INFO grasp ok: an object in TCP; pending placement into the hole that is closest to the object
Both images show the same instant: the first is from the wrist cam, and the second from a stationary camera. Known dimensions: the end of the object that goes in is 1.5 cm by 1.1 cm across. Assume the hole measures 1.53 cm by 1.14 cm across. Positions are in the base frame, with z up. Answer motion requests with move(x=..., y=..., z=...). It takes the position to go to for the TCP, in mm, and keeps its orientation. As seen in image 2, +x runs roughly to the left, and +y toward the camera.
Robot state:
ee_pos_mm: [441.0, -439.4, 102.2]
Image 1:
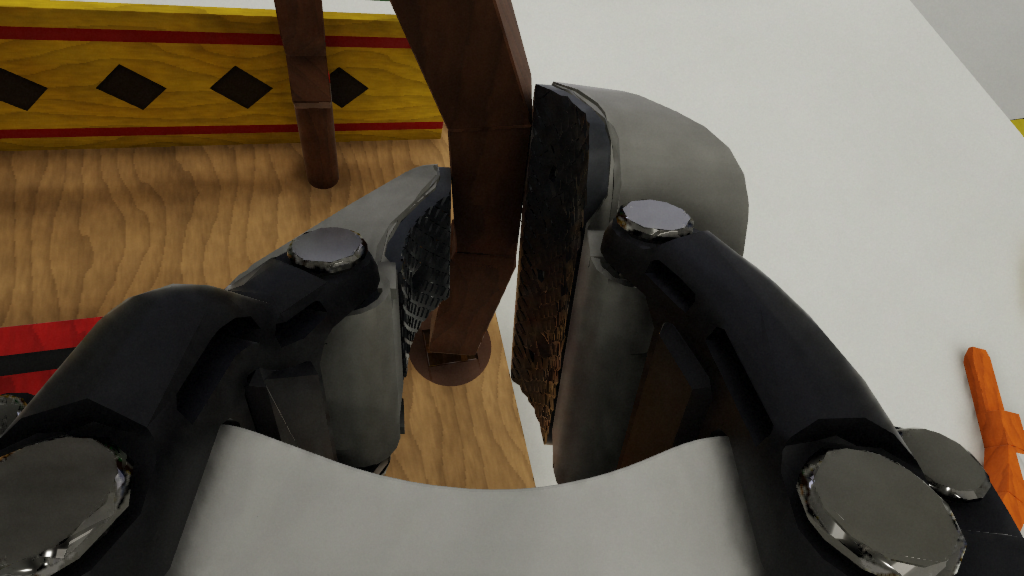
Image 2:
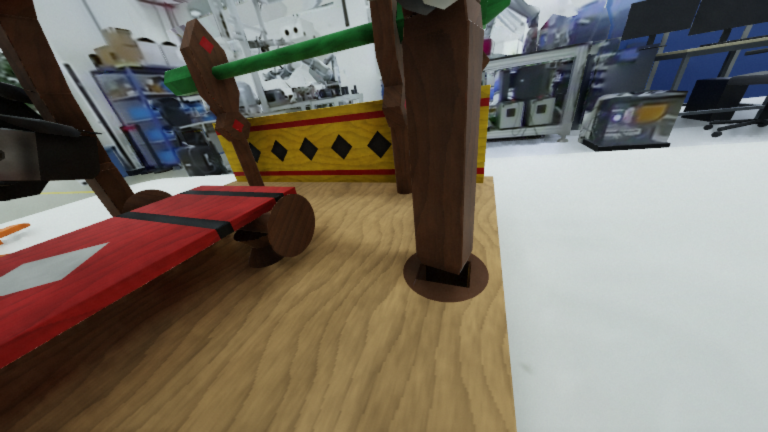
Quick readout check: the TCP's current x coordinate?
441.0 mm
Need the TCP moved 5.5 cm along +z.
move(x=441.0, y=-439.4, z=157.2)
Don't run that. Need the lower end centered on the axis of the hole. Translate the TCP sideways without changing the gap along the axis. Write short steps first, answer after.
Now at [441.0, -439.4, 102.2]
Move by [0.1, -0.1, 0.0]
x: 441.0 + 0.1 = 441.1
y: -439.4 - 0.1 = -439.5
z: 102.2 + 0.0 = 102.2
Final answer: move(x=441.1, y=-439.5, z=102.2)
